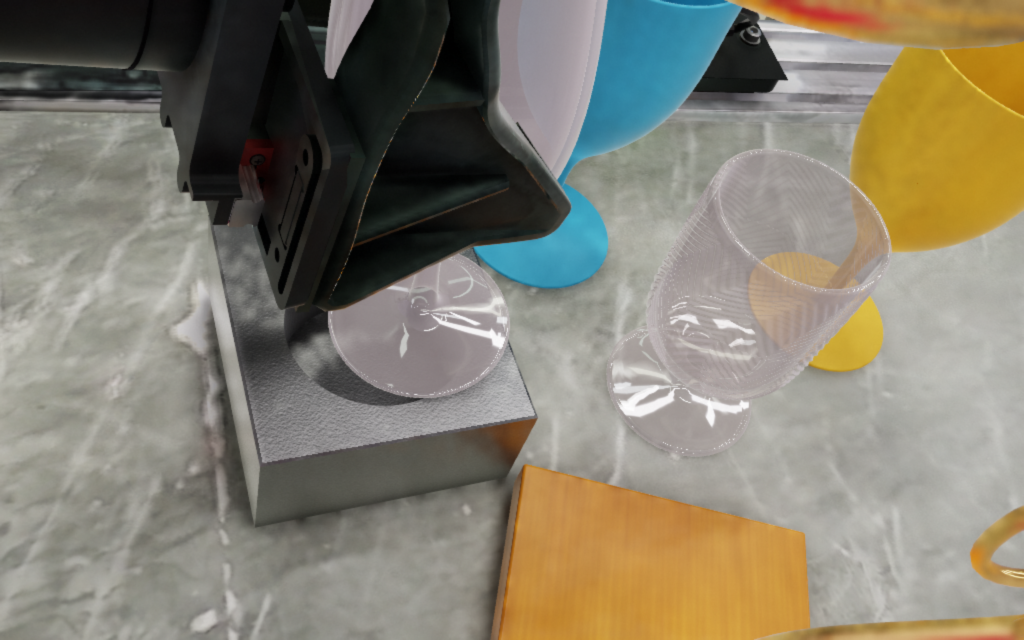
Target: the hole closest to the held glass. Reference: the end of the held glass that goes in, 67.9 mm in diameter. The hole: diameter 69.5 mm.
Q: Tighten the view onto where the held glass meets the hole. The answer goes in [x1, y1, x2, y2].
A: [170, 90, 680, 600]
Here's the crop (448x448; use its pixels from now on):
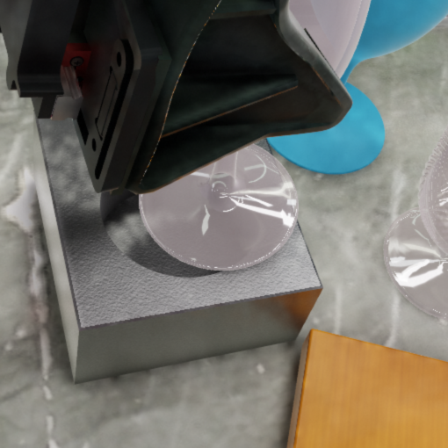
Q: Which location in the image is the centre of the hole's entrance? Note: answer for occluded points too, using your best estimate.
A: [183, 207]
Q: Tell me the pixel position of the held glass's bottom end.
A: [219, 201]
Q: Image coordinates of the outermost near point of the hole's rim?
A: [164, 274]
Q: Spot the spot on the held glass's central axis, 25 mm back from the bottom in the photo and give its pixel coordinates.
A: [224, 168]
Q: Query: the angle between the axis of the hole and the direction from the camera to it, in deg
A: 36°
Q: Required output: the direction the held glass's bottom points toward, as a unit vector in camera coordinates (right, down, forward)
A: [-0.17, 0.54, 0.82]
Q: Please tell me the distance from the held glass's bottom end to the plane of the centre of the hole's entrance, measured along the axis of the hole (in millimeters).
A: 6 mm
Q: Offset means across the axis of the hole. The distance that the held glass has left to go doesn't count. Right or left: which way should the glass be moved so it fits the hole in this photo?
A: left
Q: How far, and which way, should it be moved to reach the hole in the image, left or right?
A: 14 mm left
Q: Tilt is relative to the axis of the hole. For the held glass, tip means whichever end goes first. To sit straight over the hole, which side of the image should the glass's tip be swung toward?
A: Left
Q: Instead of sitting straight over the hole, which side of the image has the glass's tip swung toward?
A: Right
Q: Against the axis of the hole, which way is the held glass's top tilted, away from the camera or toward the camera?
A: Toward
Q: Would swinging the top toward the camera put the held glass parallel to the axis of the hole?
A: No
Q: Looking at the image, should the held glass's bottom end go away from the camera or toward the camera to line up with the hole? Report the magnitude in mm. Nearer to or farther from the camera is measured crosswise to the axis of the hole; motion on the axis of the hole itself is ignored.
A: Toward, 3 mm
